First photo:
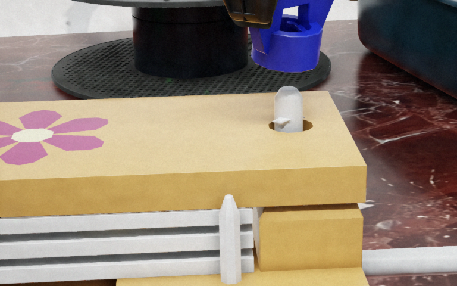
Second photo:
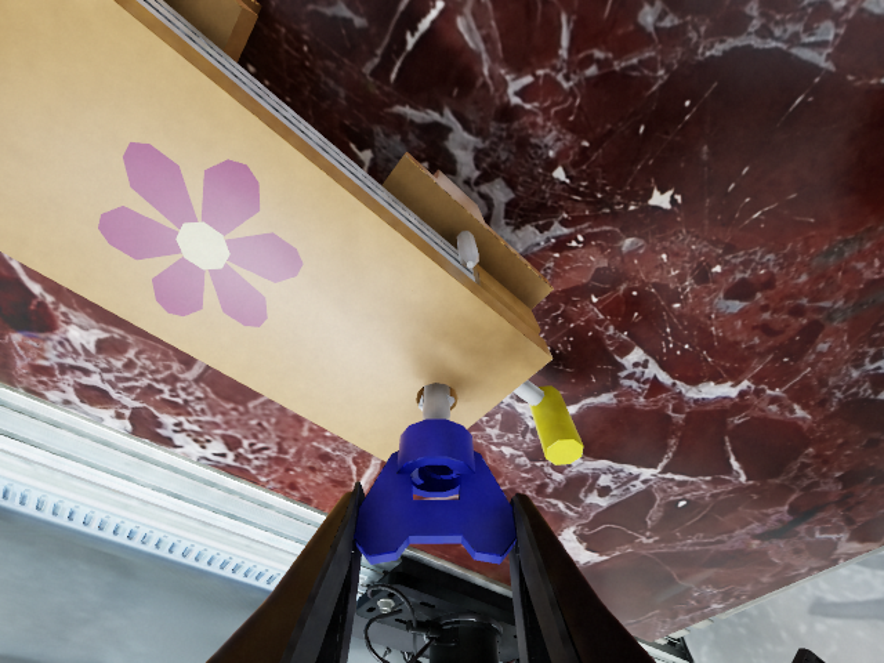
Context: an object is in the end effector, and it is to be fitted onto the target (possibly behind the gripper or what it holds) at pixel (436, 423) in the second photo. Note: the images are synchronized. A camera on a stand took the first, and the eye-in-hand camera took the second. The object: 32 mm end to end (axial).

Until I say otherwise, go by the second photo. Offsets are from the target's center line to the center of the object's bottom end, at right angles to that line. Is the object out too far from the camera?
No
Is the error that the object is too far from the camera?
No
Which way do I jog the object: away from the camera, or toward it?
away
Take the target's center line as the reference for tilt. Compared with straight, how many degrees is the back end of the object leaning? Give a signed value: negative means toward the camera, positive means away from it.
+9°
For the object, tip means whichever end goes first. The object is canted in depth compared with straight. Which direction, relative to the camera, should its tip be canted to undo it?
Away from the camera
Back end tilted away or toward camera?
away
